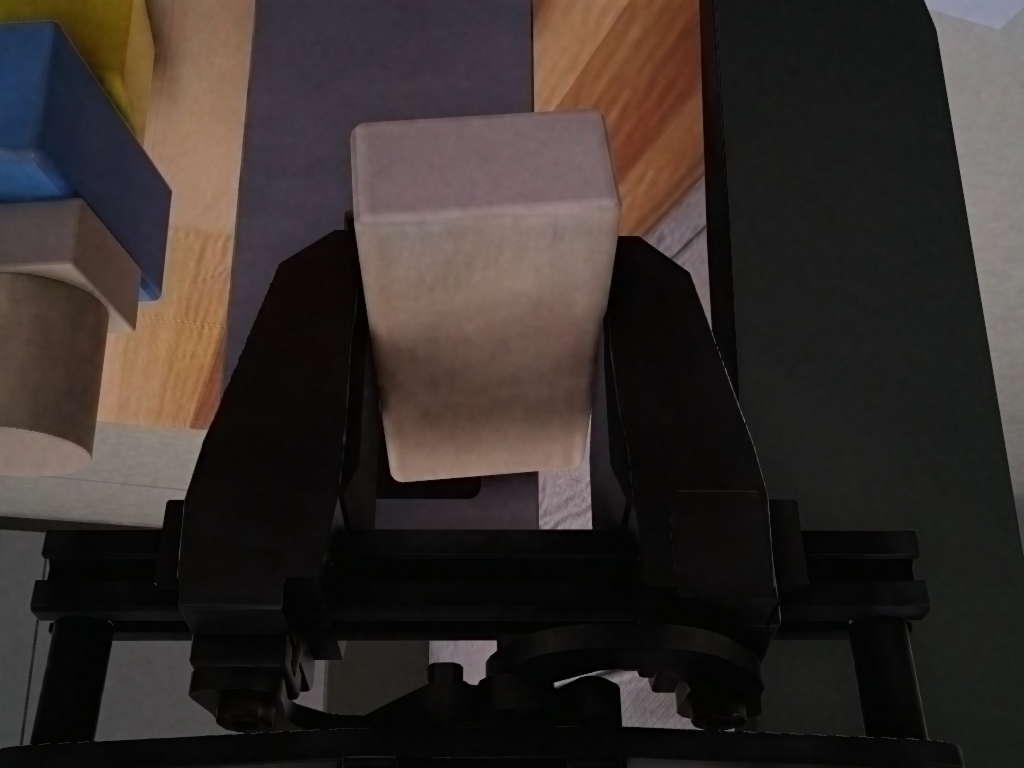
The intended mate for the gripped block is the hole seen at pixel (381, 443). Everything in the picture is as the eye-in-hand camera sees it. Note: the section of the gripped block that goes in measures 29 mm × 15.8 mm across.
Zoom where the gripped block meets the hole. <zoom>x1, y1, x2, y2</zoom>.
<zoom>150, 0, 760, 610</zoom>
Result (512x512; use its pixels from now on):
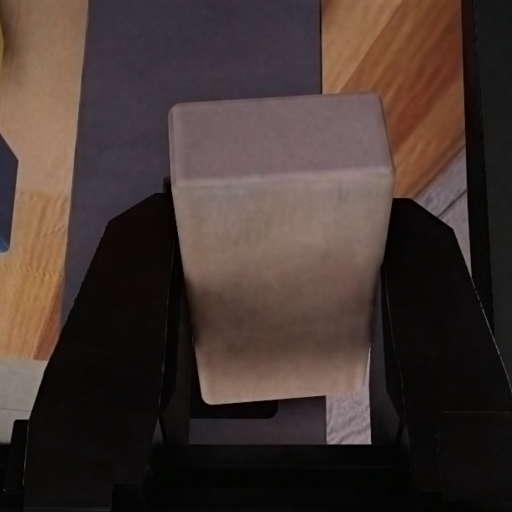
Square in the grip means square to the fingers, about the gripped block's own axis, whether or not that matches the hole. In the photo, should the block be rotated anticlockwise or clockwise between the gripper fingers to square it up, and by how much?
It should be rotated 5.4° clockwise between the fingers.
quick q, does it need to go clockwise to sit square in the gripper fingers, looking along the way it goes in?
yes
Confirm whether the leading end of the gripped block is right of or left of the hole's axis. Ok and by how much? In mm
right, 15.7 mm
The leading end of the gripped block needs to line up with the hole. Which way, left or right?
left
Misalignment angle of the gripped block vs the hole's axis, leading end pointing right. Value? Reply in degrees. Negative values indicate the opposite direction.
-1.2
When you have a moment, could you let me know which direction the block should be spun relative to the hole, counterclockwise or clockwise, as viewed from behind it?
Clockwise
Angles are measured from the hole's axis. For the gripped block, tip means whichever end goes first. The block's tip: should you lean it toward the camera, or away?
away
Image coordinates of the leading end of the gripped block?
(280, 364)
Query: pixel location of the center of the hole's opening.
(194, 372)
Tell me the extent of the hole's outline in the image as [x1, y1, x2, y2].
[107, 327, 278, 418]
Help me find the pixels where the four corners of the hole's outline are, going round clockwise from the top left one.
(113, 327), (278, 328), (277, 418), (107, 418)
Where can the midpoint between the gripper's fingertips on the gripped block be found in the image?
(282, 240)
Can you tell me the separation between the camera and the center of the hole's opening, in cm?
18.7 cm
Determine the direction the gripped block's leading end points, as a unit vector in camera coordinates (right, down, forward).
[-0.02, 0.52, 0.85]
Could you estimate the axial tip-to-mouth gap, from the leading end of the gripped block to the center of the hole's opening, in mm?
2.2 mm
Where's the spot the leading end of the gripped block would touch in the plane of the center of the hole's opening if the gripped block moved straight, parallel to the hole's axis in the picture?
(280, 368)
